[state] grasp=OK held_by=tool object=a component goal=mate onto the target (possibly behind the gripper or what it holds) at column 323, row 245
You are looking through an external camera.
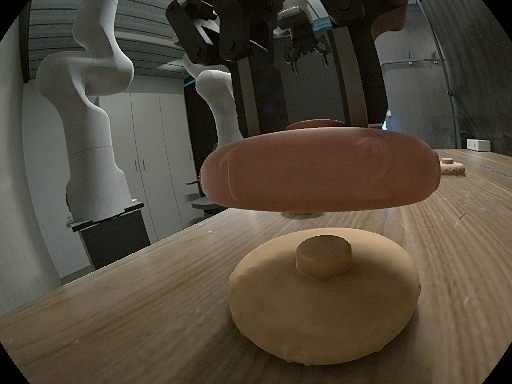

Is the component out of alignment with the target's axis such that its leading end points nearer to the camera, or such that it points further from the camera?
Nearer
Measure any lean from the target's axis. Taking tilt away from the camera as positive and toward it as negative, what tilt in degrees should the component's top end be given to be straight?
-10°
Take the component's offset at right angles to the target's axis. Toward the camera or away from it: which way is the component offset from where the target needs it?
Toward
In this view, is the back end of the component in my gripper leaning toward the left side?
No
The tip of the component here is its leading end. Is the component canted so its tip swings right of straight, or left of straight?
Left
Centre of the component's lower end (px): (320, 196)
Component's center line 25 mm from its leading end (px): (317, 131)
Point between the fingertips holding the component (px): (312, 129)
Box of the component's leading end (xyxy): [211, 190, 430, 215]
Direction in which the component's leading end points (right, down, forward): [0.04, 1.00, 0.05]
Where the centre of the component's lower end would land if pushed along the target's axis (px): (323, 254)
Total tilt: 11 degrees
